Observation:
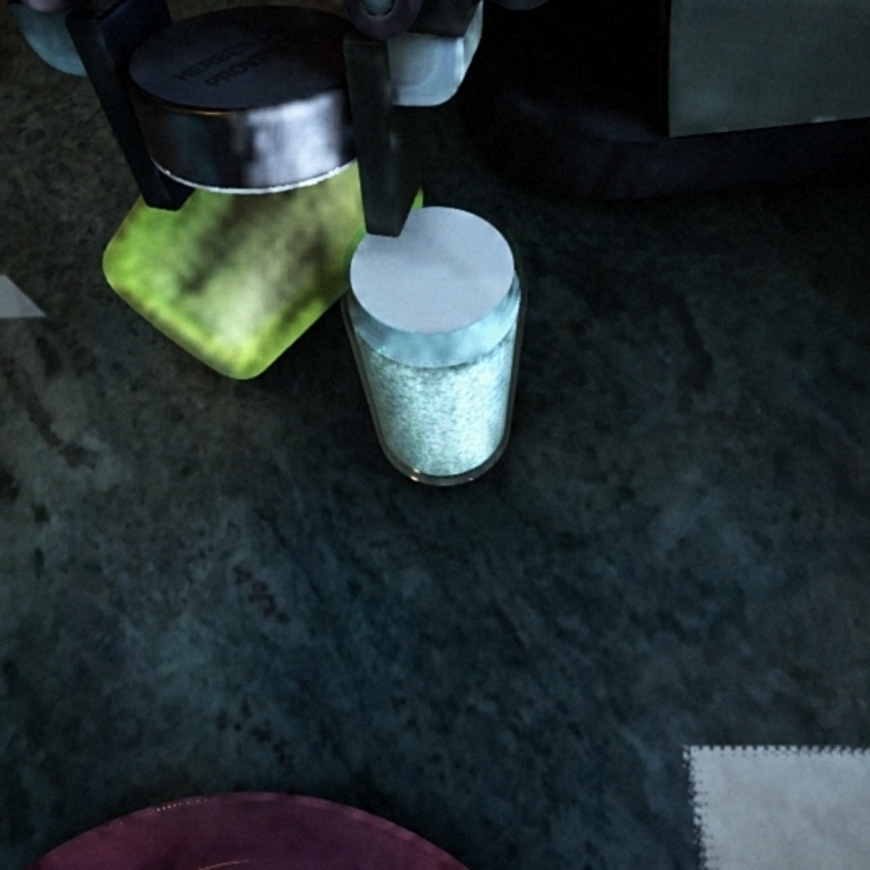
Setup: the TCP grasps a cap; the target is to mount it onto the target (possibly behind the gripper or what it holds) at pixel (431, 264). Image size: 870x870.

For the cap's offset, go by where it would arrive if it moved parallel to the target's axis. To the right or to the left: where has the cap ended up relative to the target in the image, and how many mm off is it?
To the left, 27.4 mm

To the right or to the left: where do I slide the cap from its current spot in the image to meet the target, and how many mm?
To the right, 27.4 mm

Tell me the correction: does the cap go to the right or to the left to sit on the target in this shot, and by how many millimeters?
To the right, 27.4 millimeters

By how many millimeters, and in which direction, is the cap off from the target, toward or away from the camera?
18.9 mm away from the camera

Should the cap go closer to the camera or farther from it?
Closer

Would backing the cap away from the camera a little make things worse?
Yes

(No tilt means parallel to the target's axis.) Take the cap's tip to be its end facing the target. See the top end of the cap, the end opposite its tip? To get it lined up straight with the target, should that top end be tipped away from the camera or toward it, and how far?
Toward the camera, 11 degrees.

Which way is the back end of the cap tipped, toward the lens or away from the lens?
Away from the lens

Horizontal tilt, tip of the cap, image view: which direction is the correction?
Right

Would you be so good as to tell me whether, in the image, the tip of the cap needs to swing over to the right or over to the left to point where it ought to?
It needs to swing 5° over to the right.

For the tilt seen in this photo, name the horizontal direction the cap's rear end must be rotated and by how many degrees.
Left, 5°
